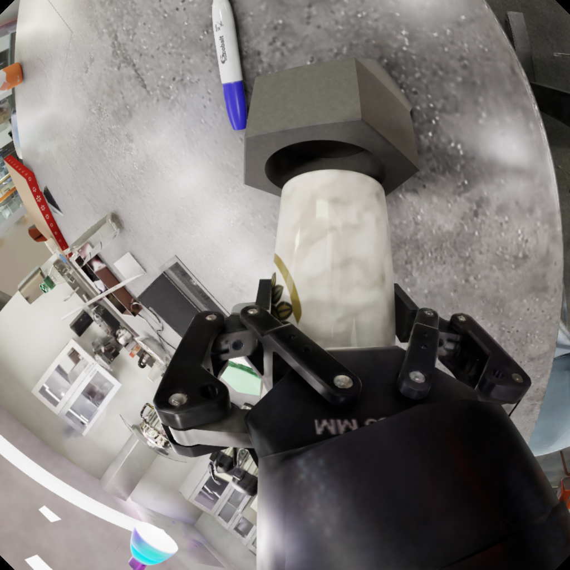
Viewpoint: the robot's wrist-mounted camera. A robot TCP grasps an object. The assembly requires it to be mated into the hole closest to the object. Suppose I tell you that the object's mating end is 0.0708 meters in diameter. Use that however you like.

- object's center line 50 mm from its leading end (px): (333, 266)
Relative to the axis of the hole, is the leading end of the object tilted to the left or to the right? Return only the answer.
left
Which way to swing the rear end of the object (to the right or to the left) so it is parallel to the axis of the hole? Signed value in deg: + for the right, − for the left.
-2
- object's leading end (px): (333, 189)
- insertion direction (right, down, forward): [0.07, -0.99, 0.09]
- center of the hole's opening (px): (325, 174)
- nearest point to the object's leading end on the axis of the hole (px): (325, 184)
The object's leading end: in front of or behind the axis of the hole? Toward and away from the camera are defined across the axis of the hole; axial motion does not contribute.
behind
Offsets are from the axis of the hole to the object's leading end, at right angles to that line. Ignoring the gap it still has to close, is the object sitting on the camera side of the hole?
No
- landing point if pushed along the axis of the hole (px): (333, 180)
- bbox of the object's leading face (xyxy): [283, 167, 382, 205]
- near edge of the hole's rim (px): (324, 139)
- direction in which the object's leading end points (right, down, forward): [0.03, -1.00, 0.03]
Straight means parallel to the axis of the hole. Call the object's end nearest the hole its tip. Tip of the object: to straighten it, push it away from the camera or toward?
Away
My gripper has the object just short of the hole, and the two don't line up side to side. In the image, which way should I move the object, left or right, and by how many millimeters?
Left, 5.0 mm
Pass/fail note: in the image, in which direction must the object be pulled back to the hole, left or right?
Left
